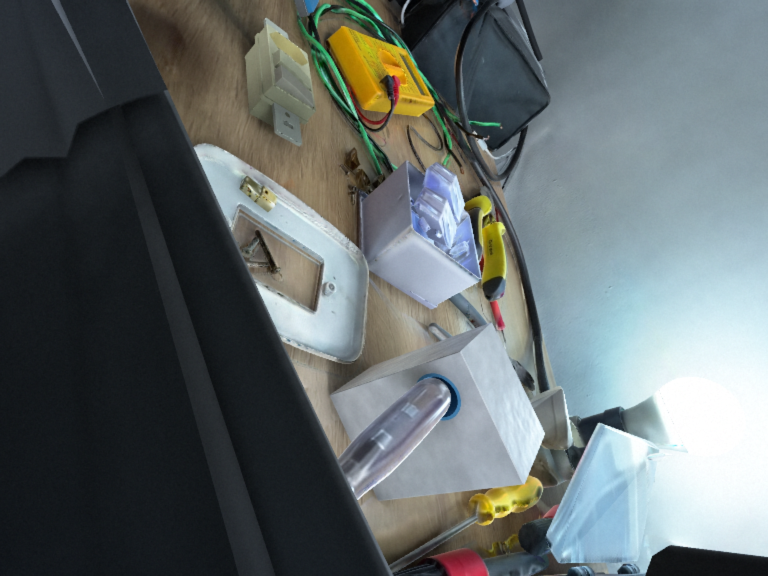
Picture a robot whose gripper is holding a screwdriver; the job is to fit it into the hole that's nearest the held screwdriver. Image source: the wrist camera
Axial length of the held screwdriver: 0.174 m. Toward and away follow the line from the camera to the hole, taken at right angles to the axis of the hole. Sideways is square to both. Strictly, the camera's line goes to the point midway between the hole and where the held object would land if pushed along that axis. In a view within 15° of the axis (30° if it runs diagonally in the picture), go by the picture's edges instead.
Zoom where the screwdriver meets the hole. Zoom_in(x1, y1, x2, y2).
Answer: zoom_in(360, 340, 540, 520)
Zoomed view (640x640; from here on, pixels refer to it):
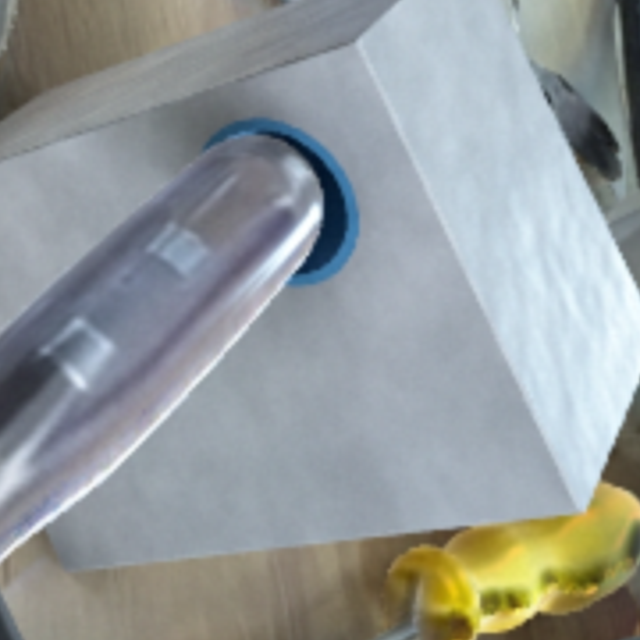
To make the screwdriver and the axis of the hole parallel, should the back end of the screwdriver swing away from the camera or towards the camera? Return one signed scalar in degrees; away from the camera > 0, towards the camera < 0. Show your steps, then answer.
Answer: If it were straight, the screwdriver would be seen about 36° from end-on
It's seen about 35° from end-on
Its back end leans 36 - 35 = 1° towards the camera, so its leading end points away from the camera
So: 1
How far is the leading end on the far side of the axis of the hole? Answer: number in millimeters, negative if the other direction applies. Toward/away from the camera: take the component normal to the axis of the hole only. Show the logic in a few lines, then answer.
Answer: Leading end at (271, 187), hole at (274, 203)
Gap along the axis ≈ 3.5 mm
Pushed straight in, it lands at (283, 175)
Its miss has a component of 25.6 px towards the camera
Scale that way ≈ 6.47 px/mm
Offset = 25.6 / 6.47 = 4.0 mm
So: -4.0
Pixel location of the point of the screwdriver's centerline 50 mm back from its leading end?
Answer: (54, 401)
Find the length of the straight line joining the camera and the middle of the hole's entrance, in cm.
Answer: 19.7 cm
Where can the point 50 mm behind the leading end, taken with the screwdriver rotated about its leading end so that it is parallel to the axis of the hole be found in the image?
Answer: (53, 408)
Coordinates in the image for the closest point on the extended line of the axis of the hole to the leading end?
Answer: (262, 215)
